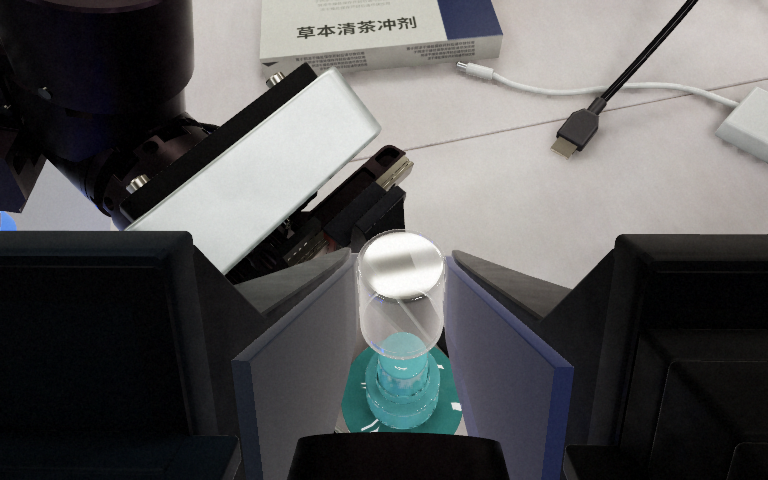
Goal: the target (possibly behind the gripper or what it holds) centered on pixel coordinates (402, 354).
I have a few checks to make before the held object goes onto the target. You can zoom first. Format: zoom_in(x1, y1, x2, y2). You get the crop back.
zoom_in(290, 230, 470, 410)
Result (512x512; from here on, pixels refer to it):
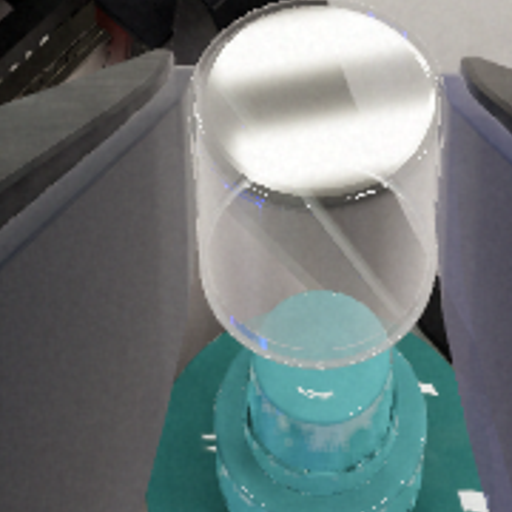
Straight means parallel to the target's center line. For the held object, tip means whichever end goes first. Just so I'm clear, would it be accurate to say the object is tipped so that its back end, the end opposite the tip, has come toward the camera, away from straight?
No
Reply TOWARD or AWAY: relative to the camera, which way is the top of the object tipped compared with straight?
AWAY
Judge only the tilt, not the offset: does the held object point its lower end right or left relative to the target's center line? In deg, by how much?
0 deg
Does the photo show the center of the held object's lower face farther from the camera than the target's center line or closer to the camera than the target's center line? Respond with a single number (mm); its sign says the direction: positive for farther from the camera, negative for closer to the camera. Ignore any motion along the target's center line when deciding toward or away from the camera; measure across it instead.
-0.1
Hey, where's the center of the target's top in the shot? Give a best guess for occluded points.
(321, 354)
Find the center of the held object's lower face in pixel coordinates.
(317, 259)
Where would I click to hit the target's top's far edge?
(320, 286)
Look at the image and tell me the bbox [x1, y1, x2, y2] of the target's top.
[251, 287, 390, 424]
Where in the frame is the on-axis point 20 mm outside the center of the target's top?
(320, 285)
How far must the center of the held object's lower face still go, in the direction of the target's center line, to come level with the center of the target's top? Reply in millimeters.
26.6 mm
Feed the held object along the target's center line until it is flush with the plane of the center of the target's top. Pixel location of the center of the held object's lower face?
(318, 355)
